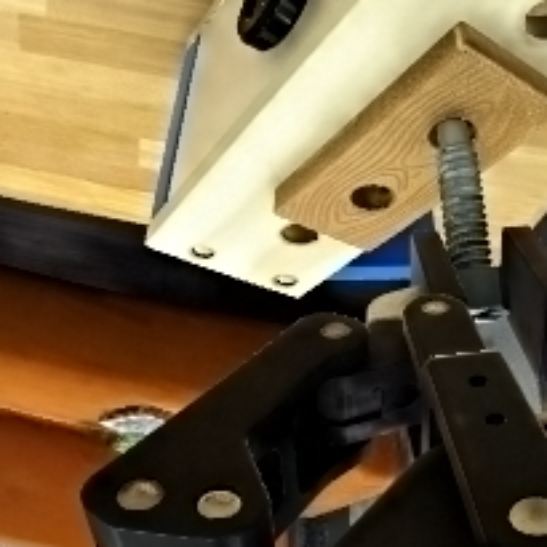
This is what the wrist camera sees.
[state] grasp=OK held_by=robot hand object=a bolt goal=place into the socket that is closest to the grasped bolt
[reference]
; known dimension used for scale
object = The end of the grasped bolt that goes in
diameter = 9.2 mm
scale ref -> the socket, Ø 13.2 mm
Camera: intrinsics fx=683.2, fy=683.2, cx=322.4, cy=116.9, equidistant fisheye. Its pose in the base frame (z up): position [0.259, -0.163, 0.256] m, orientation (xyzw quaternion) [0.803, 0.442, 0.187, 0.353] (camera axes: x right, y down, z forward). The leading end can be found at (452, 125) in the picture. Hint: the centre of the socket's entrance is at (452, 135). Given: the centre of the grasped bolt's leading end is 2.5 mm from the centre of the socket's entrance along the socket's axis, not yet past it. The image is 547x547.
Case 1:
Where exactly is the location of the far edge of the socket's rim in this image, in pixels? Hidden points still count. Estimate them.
(455, 150)
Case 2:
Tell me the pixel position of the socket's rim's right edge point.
(476, 131)
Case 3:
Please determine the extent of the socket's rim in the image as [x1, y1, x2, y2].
[429, 119, 476, 150]
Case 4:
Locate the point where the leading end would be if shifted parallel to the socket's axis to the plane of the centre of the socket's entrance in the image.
(451, 119)
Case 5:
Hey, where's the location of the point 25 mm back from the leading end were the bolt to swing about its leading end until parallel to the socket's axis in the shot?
(463, 201)
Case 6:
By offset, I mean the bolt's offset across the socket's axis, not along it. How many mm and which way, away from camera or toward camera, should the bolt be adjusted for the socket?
6.7 mm away from the camera.
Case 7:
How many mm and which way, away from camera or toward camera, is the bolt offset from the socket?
6.7 mm toward the camera.
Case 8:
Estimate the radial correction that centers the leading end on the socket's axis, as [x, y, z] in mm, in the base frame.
[6.3, -2.4, 0.0]
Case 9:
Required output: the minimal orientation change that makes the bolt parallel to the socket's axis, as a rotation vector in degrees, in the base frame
[-5, -12, 0]
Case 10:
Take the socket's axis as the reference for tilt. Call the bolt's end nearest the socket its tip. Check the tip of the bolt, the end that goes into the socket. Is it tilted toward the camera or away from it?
Toward the camera
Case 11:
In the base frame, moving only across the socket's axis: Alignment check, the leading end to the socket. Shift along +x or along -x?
+x
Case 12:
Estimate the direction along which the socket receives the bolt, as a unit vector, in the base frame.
[0.00, 0.00, -1.00]
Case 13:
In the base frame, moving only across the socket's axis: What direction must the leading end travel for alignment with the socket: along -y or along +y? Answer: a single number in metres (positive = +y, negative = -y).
-0.0024
